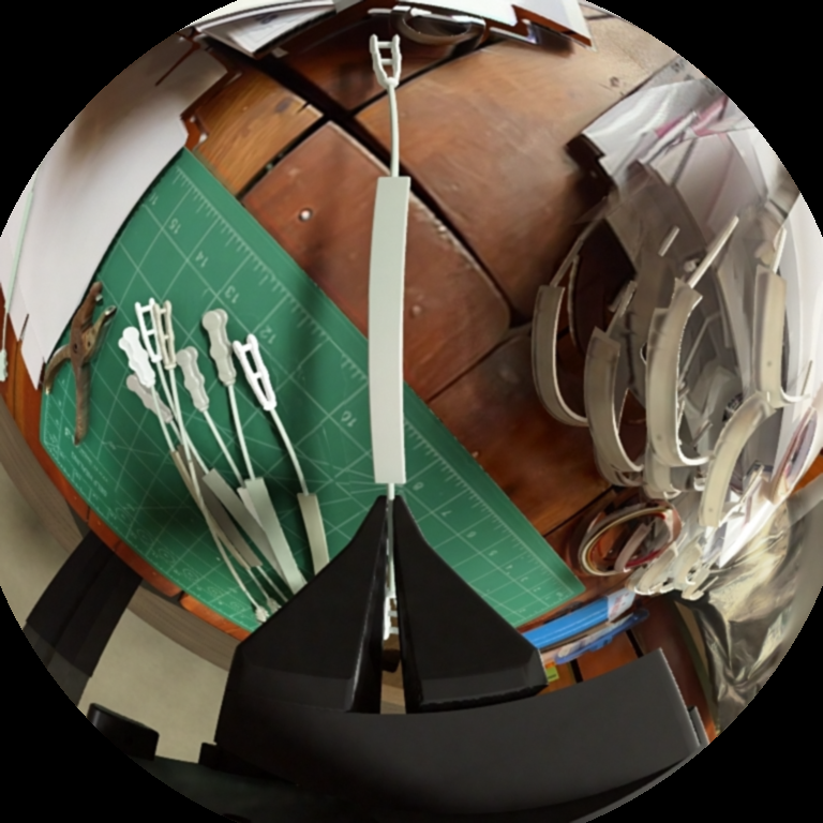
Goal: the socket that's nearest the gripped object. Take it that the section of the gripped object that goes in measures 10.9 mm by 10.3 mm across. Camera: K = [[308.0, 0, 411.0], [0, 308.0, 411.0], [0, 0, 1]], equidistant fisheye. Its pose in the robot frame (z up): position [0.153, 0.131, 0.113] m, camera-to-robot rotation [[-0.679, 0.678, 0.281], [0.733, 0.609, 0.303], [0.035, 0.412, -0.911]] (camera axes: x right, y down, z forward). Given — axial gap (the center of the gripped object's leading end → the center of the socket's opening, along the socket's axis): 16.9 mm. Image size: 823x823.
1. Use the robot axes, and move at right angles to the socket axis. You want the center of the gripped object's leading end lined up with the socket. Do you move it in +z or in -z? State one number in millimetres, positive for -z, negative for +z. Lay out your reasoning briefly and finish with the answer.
Move right ≈ -6.1 mm, along [-0.68, 0.72, -0.15]
Move away from the camera ≈ -5.4 mm, along [0.11, -0.11, -0.99]
z: -6.1 × -0.15 + -5.4 × -0.99 = 6.3 mm
So: -6.3

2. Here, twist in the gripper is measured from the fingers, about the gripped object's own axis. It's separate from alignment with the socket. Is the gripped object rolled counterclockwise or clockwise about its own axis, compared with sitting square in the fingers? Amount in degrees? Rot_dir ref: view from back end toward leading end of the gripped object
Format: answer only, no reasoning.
Clockwise, 12°

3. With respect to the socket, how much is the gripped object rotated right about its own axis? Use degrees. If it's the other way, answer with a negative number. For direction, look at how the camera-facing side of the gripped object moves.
7

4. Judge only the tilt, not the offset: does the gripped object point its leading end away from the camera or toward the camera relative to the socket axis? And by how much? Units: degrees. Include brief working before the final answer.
Leading end at (395, 635)
50 mm back along its center line: (387, 558)
If it were straight, that would be at (388, 578)
The difference has a component of 22.1 px away from the camera
At about 2.18 px/mm, that's 22.1 / 2.18 = 10.1 mm
Its back end leans asin(10.1 / 50) = 12° that way, so its leading end points toward the camera
So: Toward, 12°

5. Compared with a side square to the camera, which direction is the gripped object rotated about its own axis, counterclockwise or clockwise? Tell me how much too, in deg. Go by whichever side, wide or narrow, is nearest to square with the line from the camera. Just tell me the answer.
Clockwise, 16°

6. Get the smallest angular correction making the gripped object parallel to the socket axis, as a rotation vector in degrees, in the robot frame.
[-8, 8, -1]

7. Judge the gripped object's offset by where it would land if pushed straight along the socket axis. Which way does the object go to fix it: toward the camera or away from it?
Toward the camera, 5.4 mm.
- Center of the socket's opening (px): (387, 658)
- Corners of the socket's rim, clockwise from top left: (379, 644), (403, 651), (395, 673), (370, 666)
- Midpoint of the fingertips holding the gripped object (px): (390, 508)
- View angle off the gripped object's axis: 36°
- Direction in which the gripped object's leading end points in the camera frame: [0.03, 0.98, 0.22]
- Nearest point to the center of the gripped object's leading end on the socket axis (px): (384, 647)
